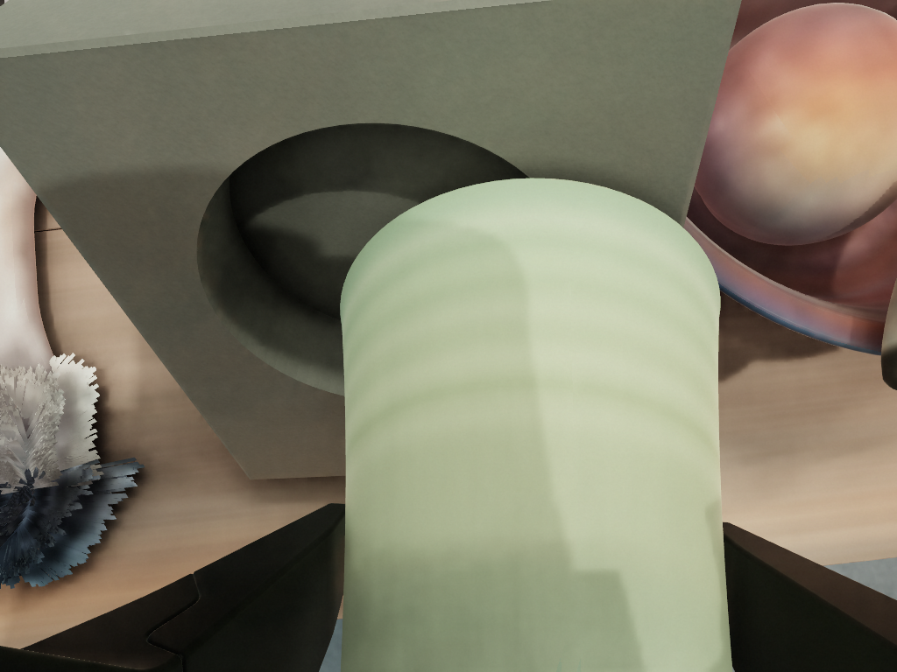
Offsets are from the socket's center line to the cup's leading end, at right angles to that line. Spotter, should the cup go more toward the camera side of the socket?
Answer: Yes
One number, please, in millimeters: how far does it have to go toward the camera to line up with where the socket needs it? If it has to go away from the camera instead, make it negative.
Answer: +6.0 mm
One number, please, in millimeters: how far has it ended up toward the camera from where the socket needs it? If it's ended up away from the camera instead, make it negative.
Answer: -6.0 mm
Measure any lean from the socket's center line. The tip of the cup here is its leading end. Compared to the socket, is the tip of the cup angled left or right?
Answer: Right.
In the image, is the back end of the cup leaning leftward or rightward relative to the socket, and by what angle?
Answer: Leftward, 4°
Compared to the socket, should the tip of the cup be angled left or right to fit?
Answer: Left.
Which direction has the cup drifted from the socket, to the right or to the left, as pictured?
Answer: It has drifted to the right.
